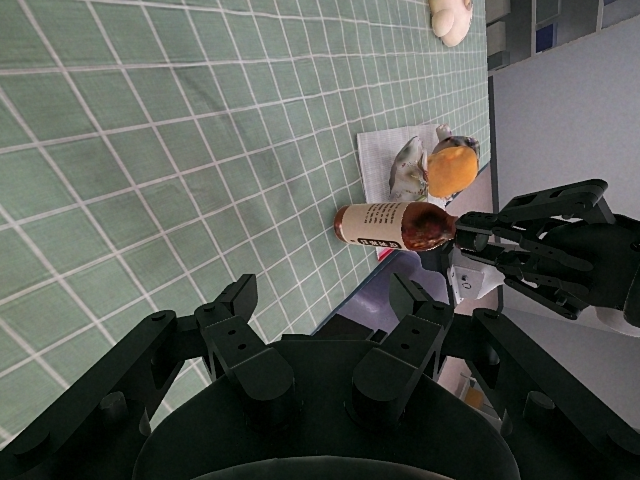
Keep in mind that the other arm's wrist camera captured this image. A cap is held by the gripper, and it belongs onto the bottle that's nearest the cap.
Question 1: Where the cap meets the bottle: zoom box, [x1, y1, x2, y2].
[410, 190, 510, 290]
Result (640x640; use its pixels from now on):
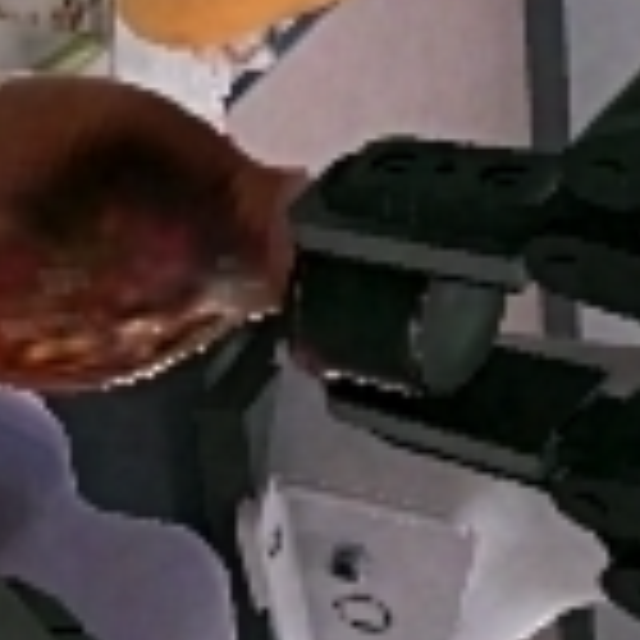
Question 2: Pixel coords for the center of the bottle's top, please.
(295, 241)
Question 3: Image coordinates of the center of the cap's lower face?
(337, 288)
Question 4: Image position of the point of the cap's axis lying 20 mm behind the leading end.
(457, 311)
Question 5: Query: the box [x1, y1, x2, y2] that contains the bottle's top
[267, 167, 322, 314]
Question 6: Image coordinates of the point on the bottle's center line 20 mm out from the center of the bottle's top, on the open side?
(426, 246)
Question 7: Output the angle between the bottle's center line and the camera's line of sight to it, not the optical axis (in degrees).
71.5°
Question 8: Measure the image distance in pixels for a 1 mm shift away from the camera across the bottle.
2.1
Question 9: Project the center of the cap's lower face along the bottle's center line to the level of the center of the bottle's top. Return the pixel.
(309, 286)
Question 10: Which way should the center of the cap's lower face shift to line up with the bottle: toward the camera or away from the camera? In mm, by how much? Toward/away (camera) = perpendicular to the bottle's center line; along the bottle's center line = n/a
Hard to tell from this view: probably between 11 mm toward and 2 mm away. A closer look or another angle would help.
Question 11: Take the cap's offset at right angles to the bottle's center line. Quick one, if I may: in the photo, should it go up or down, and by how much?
Up, 8 mm
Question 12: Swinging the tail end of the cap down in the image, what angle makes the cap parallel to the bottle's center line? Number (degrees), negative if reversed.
-7.8
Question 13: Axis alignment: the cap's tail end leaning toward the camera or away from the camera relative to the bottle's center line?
Toward
